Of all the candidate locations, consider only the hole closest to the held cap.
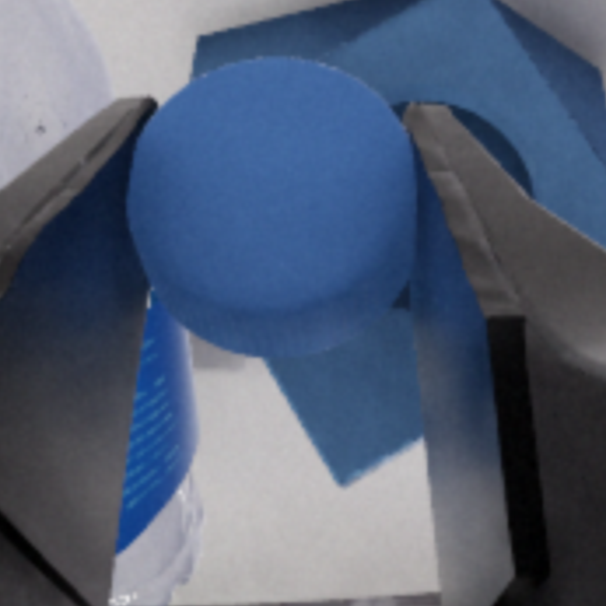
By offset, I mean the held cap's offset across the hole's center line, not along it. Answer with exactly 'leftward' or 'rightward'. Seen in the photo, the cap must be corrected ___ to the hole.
rightward
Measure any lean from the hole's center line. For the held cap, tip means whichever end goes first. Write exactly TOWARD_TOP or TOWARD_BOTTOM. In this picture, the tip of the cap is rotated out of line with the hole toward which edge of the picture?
TOWARD_BOTTOM
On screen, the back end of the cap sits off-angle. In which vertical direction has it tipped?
Up
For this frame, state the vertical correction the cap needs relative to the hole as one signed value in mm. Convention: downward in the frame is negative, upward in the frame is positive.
+16.0 mm
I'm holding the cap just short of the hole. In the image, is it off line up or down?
down
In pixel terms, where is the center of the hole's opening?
[423, 195]
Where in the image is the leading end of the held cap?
[279, 227]
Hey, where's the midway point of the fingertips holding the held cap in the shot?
[276, 84]
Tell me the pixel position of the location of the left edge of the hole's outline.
[305, 194]
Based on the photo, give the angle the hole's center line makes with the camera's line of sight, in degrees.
15
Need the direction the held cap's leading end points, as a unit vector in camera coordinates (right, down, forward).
[0.00, 0.57, 0.82]
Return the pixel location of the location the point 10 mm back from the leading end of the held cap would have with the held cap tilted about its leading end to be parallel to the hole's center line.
[271, 205]
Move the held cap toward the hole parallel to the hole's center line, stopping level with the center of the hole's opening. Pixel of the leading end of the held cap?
[305, 296]
